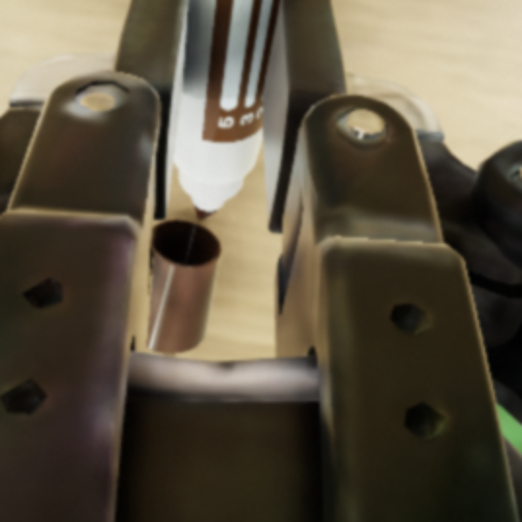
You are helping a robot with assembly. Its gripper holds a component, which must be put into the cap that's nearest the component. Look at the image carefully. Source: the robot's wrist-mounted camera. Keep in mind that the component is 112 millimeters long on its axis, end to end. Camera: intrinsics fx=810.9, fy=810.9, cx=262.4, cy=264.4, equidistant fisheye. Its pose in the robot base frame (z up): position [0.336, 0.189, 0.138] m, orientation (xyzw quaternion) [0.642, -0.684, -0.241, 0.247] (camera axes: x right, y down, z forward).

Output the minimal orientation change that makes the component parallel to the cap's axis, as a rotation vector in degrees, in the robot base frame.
[5, 17, -7]
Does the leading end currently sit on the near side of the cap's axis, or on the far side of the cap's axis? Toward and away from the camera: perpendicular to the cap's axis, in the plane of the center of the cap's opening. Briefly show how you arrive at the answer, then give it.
Leading end at (207, 215), cap at (184, 242)
Gap along the axis ≈ 4.6 mm
Pushed straight in, it lands at (203, 233)
Its miss has a component of 13.5 px to the far side
Scale that way ≈ 2.99 px/mm
Offset = 13.5 / 2.99 = 4.5 mm
Answer: Far side
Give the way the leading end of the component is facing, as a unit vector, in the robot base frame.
[-0.94, 0.17, -0.30]
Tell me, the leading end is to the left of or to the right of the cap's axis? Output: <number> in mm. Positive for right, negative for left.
3.2
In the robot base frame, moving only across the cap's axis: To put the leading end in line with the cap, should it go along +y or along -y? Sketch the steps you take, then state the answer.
Move right ≈ -3.2 mm, along [-0.30, -0.95, 0.12]
Move to the far side ≈ -4.5 mm, along [-0.04, -0.11, -0.99]
y: -3.2 × -0.95 + -4.5 × -0.11 = 3.5 mm
Answer: +y
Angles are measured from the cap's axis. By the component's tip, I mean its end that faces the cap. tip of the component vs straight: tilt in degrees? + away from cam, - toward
+18°
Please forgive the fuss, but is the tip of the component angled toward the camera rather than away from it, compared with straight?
No
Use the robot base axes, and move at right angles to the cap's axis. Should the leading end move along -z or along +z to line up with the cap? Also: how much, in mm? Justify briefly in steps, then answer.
Move right ≈ -3.2 mm, along [-0.30, -0.95, 0.12]
Move to the far side ≈ -4.5 mm, along [-0.04, -0.11, -0.99]
z: -3.2 × 0.12 + -4.5 × -0.99 = 4.1 mm
Answer: +z, 4.1 mm
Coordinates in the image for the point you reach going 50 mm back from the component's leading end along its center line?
(231, 29)
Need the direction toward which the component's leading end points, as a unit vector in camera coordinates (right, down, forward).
[-0.12, 0.53, 0.84]
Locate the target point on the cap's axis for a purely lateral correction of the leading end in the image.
(189, 224)
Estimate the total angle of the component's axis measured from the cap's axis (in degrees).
19 degrees
